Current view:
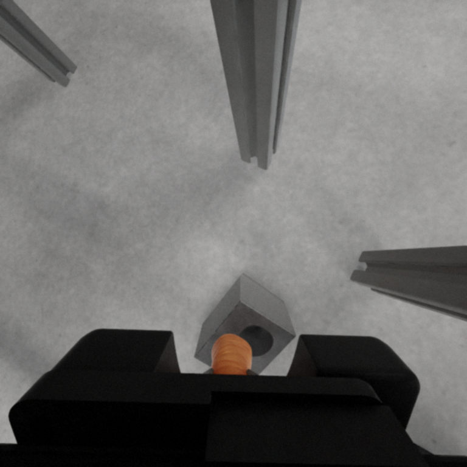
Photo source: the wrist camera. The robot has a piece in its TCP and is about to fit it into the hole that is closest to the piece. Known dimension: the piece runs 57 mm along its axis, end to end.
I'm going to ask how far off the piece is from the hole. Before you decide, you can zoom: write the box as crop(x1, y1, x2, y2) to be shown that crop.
crop(170, 280, 290, 400)
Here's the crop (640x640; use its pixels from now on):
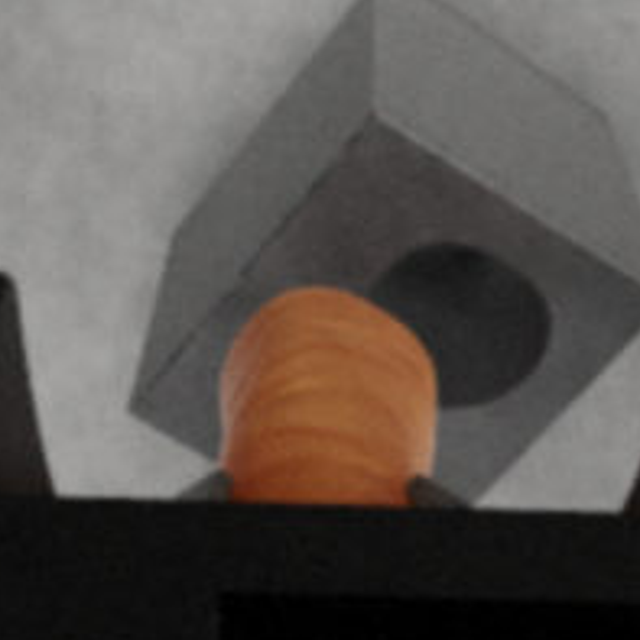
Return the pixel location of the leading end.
[324, 378]
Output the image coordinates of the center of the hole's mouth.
[448, 328]
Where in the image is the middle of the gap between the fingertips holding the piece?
[309, 505]
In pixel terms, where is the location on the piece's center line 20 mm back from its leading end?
[318, 492]
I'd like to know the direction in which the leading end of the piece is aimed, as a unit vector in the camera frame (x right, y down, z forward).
[0.02, -0.18, 0.98]
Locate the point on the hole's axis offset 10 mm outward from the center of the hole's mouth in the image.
[452, 376]
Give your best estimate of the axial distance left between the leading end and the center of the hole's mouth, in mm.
21.3 mm
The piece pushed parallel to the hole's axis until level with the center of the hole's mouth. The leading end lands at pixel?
[330, 274]
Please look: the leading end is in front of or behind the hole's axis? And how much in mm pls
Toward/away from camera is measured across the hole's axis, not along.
in front, 10.7 mm
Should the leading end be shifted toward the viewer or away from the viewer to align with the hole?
away
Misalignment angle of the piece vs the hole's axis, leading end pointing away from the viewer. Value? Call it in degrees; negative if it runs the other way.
5
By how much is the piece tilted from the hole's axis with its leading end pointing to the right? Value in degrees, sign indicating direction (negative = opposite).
-1
